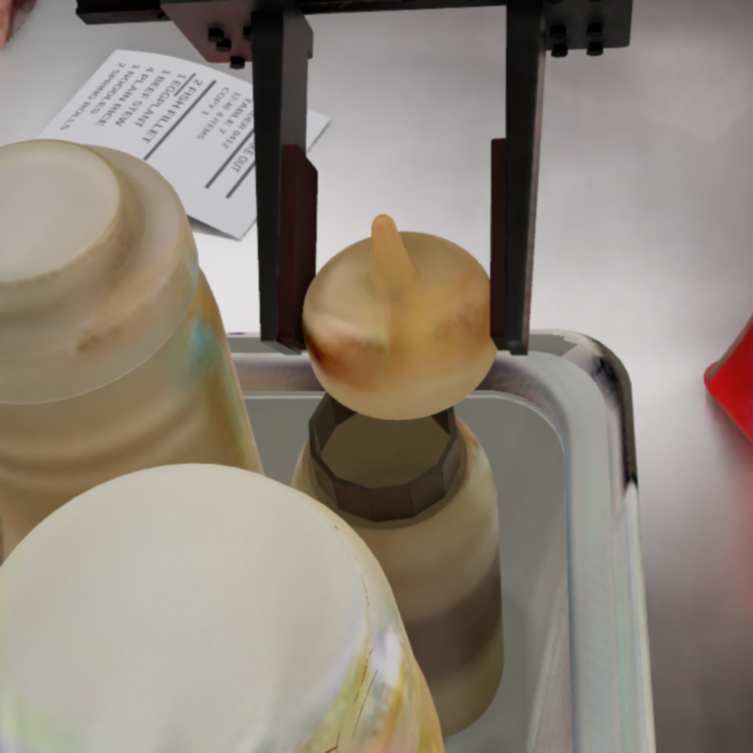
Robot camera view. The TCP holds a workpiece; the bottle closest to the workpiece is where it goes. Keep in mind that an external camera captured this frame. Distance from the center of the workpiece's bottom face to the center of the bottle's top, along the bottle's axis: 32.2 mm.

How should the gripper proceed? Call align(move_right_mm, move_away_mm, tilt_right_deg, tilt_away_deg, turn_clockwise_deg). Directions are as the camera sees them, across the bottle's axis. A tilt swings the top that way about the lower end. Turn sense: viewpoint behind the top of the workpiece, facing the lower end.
align(-7.7, 0.1, 2, 2, 0)
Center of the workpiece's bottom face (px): (403, 342)
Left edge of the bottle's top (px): (307, 439)
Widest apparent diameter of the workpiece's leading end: 191 px
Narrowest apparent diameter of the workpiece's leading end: 152 px
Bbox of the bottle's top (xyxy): [308, 369, 457, 493]
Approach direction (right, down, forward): [0.09, 0.60, 0.79]
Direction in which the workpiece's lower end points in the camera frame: [0.12, 0.57, 0.81]
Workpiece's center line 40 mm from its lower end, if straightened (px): (388, 217)
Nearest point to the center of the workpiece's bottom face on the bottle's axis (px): (369, 346)
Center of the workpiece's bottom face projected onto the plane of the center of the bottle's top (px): (413, 424)
